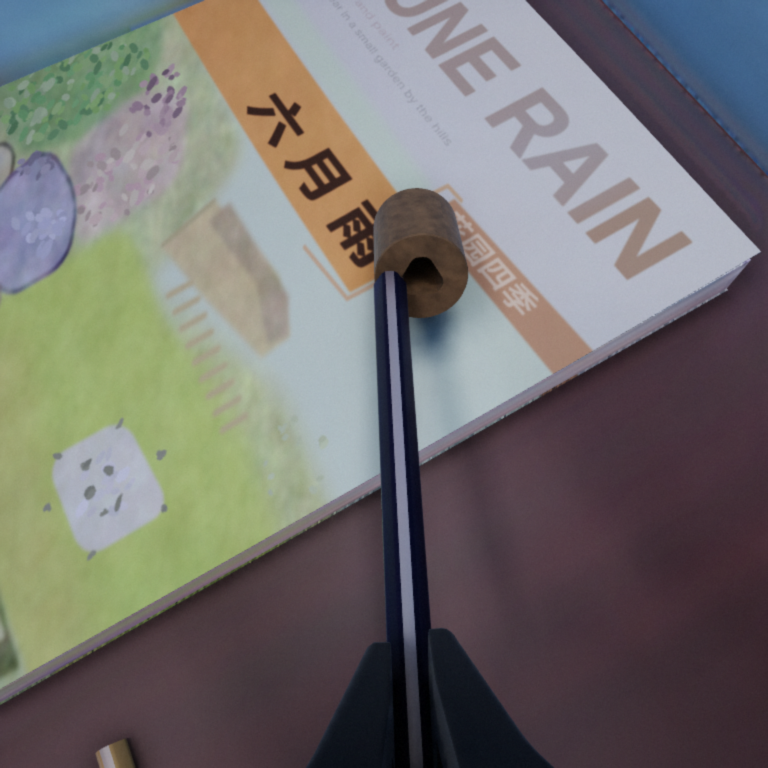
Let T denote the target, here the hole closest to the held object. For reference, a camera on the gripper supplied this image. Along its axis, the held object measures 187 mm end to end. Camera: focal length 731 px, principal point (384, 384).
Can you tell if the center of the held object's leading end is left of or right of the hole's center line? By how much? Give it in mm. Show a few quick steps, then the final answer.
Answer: Leading end at (389, 282), hole at (421, 278)
Gap along the axis ≈ 1.2 mm
Pushed straight in, it lands at (389, 280)
Its miss has a component of 31.7 px left
Scale that way ≈ 4.58 px/mm
Offset = 31.7 / 4.58 = 6.9 mm
=> Left, 6.9 mm
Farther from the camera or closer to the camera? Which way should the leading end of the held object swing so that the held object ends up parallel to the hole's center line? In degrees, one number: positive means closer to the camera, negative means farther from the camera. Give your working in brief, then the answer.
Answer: If it were straight, the held object would be seen about 28° from end-on
It's seen about 47° from end-on
Its back end leans 47 - 28 = 19° farther from the camera, so its leading end points closer to the camera
=> -19
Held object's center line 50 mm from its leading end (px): (401, 490)
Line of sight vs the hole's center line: 28°
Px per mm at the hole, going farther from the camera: 4.1
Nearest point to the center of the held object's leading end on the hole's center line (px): (421, 280)
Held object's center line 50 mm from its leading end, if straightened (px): (397, 430)
